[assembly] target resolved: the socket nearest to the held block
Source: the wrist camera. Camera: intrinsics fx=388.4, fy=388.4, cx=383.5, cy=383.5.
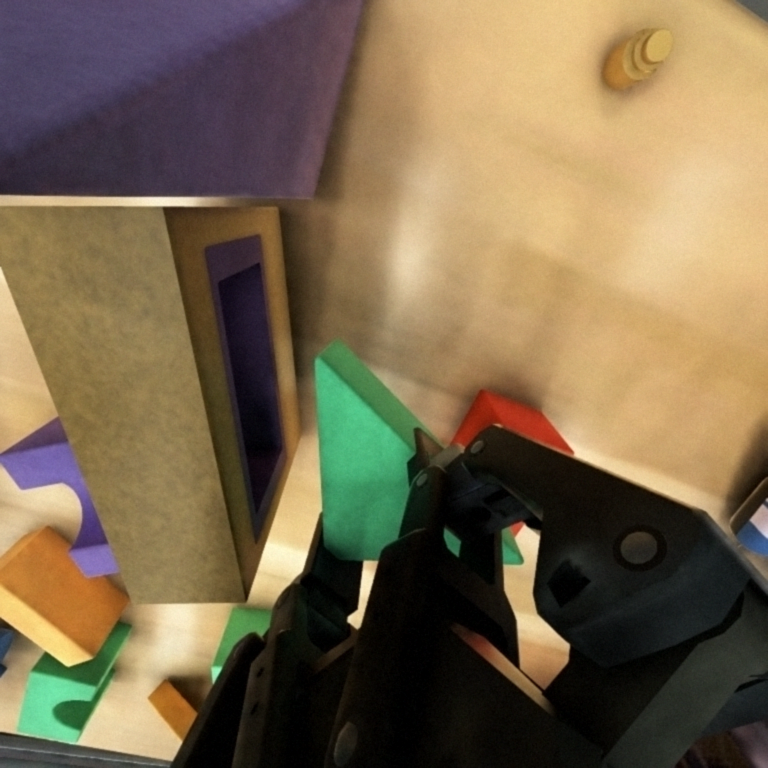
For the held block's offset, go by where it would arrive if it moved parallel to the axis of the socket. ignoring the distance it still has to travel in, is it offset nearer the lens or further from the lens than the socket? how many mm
further from the lens, 16 mm
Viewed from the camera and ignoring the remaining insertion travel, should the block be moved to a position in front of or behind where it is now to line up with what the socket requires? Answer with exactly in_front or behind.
in_front
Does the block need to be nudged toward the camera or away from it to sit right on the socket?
Toward it
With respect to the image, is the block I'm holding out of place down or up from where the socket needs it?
down
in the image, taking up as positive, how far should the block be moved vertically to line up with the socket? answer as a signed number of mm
+20 mm
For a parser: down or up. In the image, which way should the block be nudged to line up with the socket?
up
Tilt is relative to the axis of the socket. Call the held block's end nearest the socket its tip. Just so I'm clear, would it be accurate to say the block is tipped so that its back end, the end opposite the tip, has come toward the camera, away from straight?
Yes
